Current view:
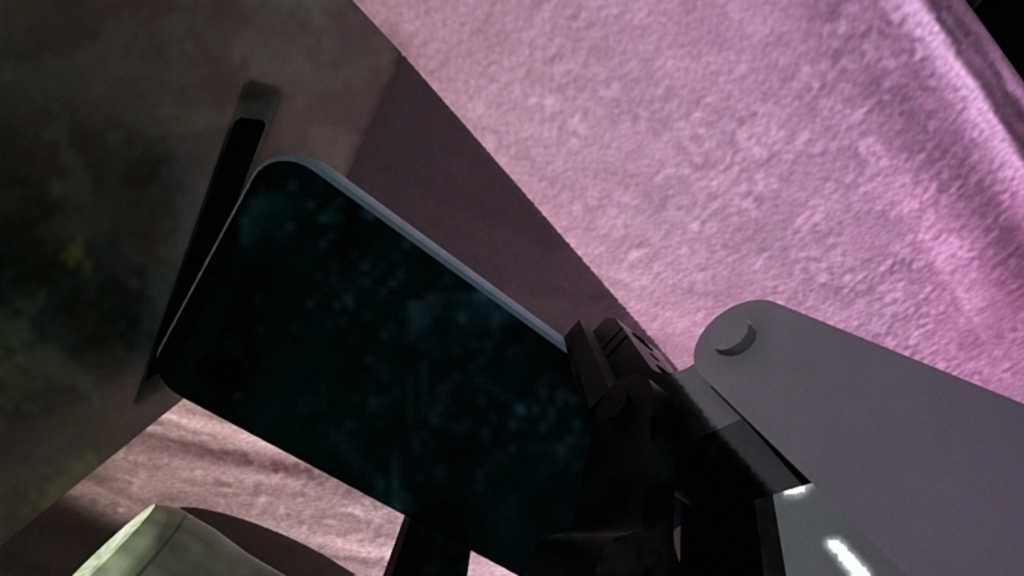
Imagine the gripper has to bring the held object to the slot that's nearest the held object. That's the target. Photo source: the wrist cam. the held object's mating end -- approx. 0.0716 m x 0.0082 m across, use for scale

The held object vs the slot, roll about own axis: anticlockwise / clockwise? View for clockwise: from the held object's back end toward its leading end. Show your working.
Across its leading end, its midline runs from x=162, y=357 to x=270, y=156
Matched to the slot, that would run from x=166, y=355 to x=267, y=155
So it's rolled about 2° clockwise
Final answer: clockwise
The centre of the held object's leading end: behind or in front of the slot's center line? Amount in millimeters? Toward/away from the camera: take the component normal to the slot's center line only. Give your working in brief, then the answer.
Leading end at x=211, y=265, slot at x=201, y=260
Gap along the axis ≈ 3.2 mm
Pushed straight in, it lands at x=197, y=258
Its miss has a component of 4.6 px toward the viewer
Scale that way ≈ 2.2 px/mm
Offset = 4.6 / 2.2 = 2.1 mm
Final answer: in front, 2.1 mm
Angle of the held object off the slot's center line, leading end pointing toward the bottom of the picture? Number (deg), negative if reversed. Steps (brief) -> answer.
Leading end at x=211, y=265
50 mm back along its center line: x=392, y=376
If it were straight, that would be at x=403, y=358
The difference has a component of 21.1 px toward the bottom of the picture
At about 3.93 px/mm, that's 21.1 / 3.93 = 5.4 mm
Its back end leans asin(5.4 / 50) = 6° that way, so its leading end points toward the top of the picture
Final answer: -6
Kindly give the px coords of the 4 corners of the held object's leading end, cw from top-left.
x=258, y=154, x=281, y=156, x=176, y=349, x=147, y=365
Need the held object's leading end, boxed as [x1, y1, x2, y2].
[147, 154, 281, 365]
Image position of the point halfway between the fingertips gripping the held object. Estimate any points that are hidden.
x=514, y=435
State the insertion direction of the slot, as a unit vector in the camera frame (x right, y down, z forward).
[-0.84, -0.49, -0.24]
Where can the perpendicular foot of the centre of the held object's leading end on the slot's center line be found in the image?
x=215, y=267
